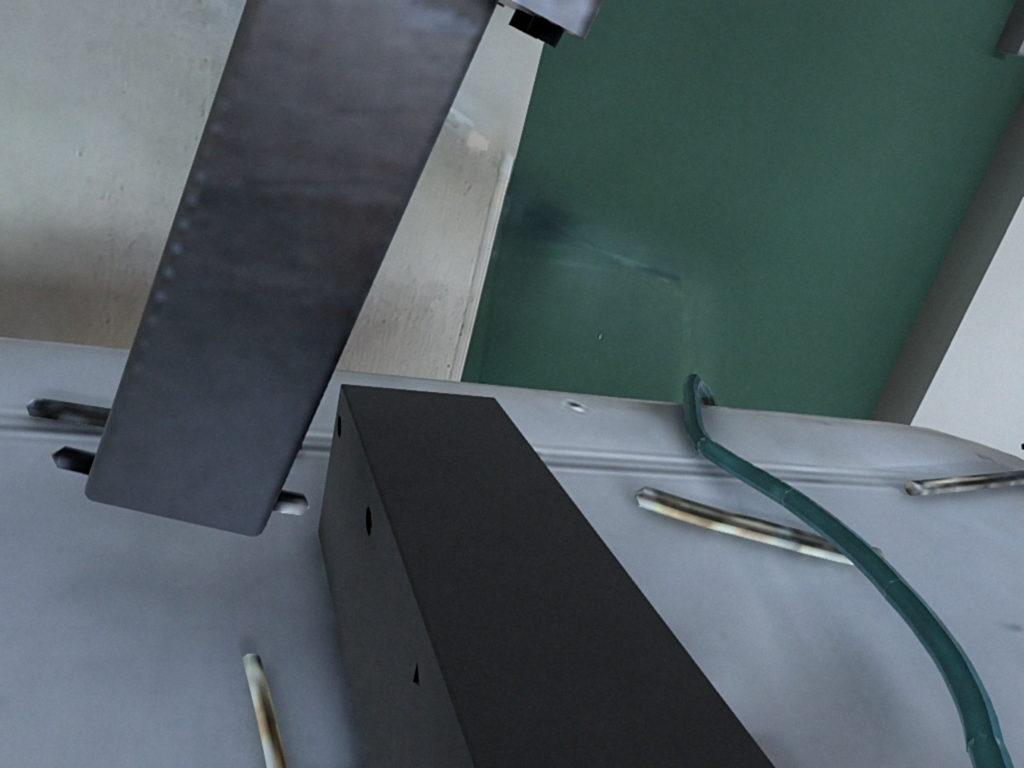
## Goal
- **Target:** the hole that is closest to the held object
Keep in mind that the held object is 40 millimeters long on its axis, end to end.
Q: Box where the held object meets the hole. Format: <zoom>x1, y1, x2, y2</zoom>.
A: <zoom>260, 450, 400, 590</zoom>
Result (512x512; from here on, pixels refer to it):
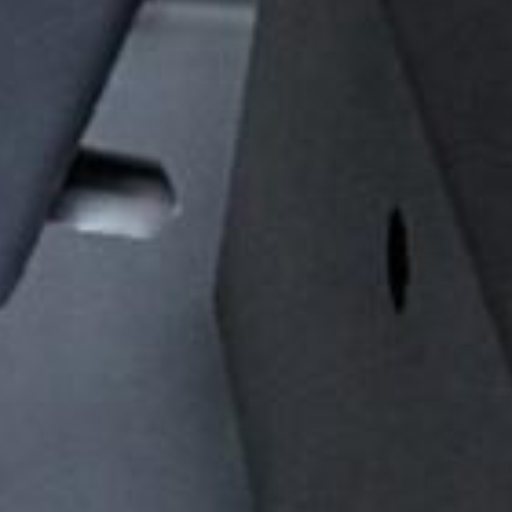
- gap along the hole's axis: 9.2 mm
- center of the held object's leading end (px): [186, 205]

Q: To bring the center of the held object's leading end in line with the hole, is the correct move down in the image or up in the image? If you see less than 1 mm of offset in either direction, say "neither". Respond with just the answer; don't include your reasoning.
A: down
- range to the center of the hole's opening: 15.0 cm

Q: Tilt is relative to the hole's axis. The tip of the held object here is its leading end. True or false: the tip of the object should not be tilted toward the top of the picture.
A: False

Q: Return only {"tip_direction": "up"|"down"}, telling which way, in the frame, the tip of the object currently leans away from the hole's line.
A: {"tip_direction": "down"}
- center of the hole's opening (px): [397, 260]
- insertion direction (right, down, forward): [0.93, 0.09, 0.35]
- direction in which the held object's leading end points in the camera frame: [0.89, 0.24, 0.40]

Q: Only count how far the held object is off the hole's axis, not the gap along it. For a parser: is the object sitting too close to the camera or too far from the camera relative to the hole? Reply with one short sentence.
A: It is too far from the camera.

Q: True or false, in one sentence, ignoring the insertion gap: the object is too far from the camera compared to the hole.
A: True, it is too far from the camera.
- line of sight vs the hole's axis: 78°
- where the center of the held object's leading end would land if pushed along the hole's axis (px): [384, 213]
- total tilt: 10°
